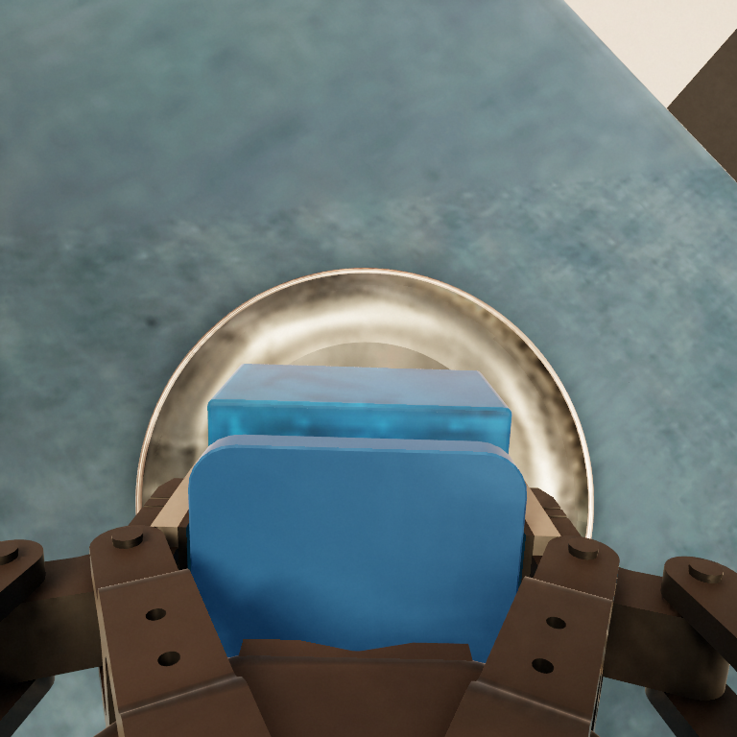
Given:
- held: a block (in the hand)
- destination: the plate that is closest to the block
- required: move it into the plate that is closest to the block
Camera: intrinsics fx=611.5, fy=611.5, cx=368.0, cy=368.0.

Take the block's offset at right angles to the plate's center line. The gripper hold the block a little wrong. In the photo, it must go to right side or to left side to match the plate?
Right side

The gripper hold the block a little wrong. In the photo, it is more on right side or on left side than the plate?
Left side

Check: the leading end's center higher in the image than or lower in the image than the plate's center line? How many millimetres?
higher, 0.5 mm

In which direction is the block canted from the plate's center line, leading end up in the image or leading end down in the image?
up

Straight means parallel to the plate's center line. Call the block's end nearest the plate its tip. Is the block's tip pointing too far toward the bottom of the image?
No

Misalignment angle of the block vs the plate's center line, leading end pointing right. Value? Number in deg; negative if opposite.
4

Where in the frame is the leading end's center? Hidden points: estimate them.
(357, 479)

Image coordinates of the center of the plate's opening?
(371, 483)

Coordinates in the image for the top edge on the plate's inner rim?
(371, 272)

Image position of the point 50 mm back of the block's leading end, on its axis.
(355, 585)

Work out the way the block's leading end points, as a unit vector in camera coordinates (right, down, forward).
[-0.01, -0.23, 0.97]

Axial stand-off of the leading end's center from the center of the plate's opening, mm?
Hard to tell when looking along the axis: roughly 13 to 33 mm. A look from the side would help.

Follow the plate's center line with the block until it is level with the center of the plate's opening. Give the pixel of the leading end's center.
(353, 481)

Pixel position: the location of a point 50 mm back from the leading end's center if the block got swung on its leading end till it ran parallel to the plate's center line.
(374, 468)
